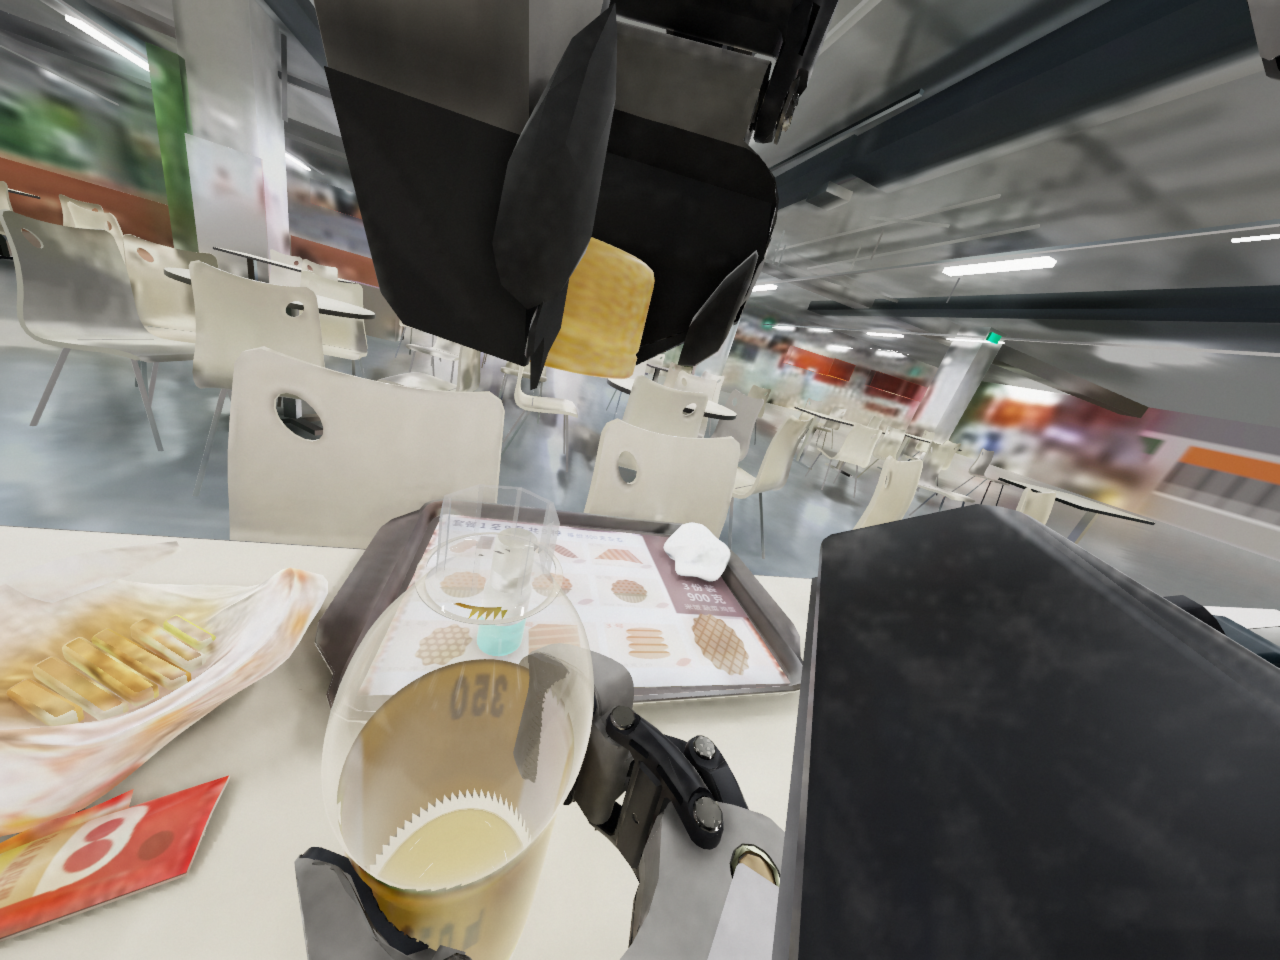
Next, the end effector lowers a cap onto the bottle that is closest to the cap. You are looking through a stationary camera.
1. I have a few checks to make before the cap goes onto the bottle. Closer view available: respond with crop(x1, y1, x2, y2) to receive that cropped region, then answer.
crop(320, 260, 680, 620)
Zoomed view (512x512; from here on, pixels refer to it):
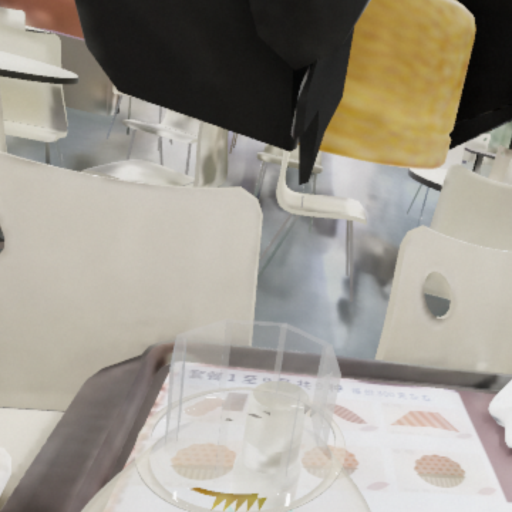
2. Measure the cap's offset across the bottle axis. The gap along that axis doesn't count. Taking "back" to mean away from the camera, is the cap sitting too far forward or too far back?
too far forward
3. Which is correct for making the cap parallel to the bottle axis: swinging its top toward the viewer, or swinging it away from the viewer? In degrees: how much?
away, 1°
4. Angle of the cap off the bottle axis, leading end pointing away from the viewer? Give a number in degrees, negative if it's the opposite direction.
1
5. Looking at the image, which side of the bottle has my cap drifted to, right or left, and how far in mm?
Right, 4.1 mm
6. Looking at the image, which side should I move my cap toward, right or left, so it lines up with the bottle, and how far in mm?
Left, 4.1 mm
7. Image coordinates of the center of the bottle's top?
(260, 354)
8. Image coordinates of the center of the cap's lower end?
(329, 134)
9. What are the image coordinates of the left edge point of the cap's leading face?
(200, 102)
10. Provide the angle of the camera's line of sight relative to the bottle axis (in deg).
61°
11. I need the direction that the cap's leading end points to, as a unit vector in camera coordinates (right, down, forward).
[-0.26, 0.89, 0.37]
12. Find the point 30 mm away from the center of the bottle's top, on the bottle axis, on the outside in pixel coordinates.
(292, 144)
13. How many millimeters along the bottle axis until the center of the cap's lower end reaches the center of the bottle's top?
32.5 mm
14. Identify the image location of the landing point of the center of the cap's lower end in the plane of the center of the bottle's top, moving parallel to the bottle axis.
(289, 363)
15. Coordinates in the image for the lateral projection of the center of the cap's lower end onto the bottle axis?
(295, 124)
